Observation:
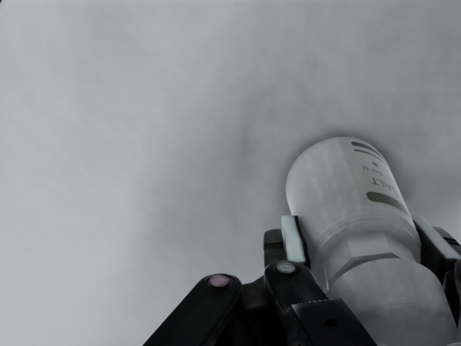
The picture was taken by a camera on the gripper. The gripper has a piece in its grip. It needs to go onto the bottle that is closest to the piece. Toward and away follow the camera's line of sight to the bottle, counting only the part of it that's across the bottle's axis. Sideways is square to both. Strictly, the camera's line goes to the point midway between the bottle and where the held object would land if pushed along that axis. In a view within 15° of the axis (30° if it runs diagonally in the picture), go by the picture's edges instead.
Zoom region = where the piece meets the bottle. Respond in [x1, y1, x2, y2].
[231, 116, 461, 346]
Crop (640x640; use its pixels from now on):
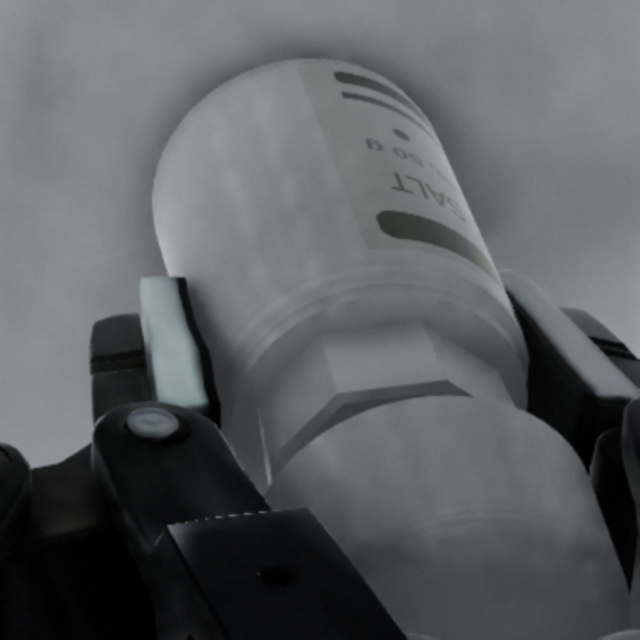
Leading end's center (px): (420,536)
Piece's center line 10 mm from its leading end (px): (450,615)
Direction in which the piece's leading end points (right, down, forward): [0.03, -0.44, 0.90]
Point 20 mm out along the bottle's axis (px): (450,635)

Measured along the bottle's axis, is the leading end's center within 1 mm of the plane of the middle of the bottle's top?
No
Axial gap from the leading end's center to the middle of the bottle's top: 10.0 mm
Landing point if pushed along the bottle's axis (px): (396,467)

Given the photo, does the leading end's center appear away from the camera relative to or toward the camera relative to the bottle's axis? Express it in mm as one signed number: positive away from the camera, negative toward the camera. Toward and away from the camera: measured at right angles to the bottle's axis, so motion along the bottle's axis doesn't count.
-2.4

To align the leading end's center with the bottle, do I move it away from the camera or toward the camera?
Away
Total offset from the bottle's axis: 2.4 mm
